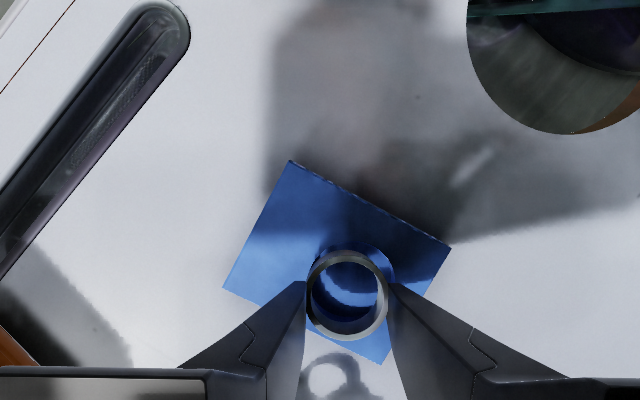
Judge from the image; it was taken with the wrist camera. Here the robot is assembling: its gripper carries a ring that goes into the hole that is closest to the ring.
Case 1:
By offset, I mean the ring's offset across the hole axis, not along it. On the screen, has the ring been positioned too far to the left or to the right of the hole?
It has been positioned too far to the left.
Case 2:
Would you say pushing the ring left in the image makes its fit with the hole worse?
Yes
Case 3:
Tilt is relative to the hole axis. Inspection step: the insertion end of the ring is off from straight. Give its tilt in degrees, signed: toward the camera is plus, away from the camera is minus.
-8°
